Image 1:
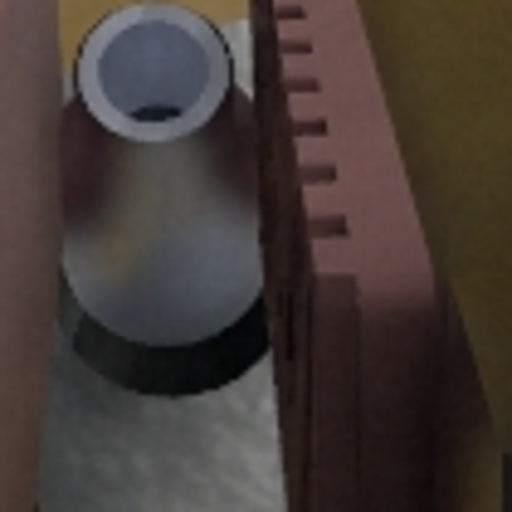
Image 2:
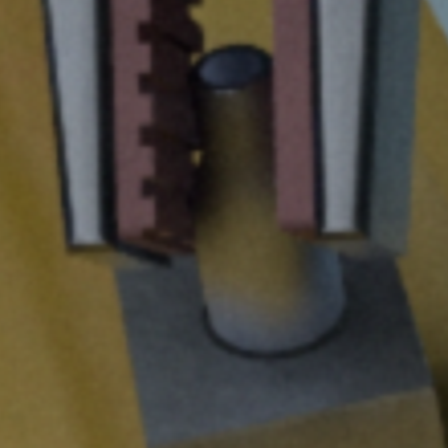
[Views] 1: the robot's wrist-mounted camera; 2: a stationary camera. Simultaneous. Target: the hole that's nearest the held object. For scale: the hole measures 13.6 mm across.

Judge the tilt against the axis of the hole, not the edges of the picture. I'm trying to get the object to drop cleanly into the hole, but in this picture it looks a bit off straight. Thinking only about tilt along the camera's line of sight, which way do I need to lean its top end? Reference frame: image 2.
Toward the camera

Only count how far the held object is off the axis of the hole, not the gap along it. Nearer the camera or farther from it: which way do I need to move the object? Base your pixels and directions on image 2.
Farther from it.
